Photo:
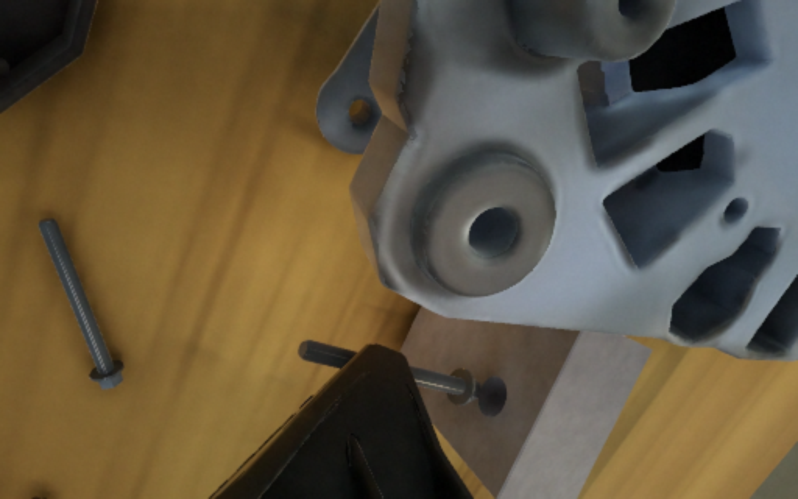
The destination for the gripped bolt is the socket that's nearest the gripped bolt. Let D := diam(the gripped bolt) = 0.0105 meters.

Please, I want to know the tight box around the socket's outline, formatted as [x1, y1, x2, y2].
[478, 376, 506, 417]

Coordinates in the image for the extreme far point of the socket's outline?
(479, 392)

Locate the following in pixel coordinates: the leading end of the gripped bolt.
(472, 389)

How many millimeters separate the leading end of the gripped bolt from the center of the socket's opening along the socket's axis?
2.9 mm

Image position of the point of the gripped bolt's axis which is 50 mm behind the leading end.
(338, 357)

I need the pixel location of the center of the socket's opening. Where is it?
(492, 396)

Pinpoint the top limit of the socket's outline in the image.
(497, 376)

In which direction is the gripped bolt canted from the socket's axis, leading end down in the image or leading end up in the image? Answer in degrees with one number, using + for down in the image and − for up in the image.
-3

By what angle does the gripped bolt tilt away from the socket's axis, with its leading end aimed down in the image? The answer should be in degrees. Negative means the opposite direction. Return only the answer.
-3

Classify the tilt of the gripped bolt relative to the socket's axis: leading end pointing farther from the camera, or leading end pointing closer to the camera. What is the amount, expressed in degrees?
Farther, 10°

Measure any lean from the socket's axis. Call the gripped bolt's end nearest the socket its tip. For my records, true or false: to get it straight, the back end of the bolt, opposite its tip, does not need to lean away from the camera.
False

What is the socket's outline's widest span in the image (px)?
42 px

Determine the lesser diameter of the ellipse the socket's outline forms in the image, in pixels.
28 px

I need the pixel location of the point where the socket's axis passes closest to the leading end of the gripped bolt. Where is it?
(484, 394)

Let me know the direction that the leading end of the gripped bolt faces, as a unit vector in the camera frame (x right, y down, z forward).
[0.73, 0.32, 0.61]

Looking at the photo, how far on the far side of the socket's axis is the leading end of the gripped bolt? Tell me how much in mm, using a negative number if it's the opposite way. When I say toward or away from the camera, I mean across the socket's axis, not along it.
5.7

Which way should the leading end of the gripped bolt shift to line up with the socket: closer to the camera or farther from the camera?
Closer

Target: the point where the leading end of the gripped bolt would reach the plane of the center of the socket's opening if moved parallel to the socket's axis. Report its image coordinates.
(479, 392)
